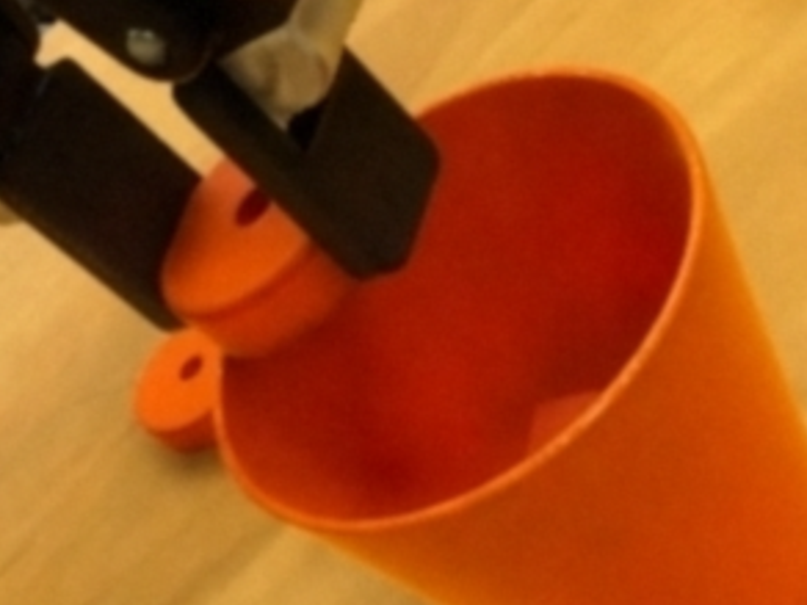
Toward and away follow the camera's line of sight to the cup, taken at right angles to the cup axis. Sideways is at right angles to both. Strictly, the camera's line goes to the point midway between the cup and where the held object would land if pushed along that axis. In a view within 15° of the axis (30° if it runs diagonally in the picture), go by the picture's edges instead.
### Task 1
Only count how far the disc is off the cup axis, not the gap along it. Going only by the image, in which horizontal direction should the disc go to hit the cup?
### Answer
Rightward
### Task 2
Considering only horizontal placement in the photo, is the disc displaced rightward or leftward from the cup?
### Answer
It's displaced leftward.
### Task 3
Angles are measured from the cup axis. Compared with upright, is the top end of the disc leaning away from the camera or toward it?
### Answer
away
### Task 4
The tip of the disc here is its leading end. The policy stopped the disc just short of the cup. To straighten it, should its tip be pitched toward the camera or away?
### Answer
Its tip should be pitched away from the camera.
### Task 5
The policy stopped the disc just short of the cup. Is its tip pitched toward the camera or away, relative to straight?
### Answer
Its tip is pitched toward the camera.
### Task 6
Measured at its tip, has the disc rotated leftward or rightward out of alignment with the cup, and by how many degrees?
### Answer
Rightward, 4°
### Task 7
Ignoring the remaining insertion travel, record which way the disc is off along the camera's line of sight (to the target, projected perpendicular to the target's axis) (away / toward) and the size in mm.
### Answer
Away, 11.0 mm
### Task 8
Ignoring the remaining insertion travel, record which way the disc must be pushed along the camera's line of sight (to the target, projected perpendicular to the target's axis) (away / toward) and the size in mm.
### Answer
Toward, 11.0 mm
